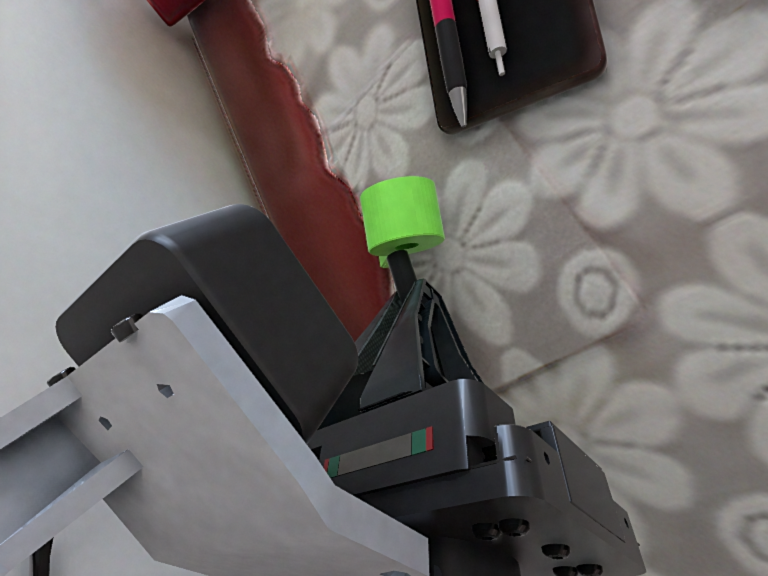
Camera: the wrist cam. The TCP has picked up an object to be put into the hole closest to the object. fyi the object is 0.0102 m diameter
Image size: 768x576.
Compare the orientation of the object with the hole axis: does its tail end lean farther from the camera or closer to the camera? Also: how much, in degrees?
13 degrees closer

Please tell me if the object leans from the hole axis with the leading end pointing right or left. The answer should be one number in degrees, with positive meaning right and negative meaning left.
-8

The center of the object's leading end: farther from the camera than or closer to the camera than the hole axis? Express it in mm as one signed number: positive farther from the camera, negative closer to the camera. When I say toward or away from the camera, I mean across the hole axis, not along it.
2.8

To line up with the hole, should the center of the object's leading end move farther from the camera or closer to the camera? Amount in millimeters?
2.8 mm closer
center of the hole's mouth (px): [406, 246]
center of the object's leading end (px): [397, 255]
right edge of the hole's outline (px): [419, 244]
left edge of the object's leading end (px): [386, 258]
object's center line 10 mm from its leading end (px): [403, 274]
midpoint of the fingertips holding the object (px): [413, 296]
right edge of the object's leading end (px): [407, 252]
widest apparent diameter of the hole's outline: 25 px
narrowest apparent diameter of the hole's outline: 6 px
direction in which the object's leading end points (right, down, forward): [-0.28, -0.89, 0.35]
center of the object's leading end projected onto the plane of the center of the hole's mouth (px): [396, 249]
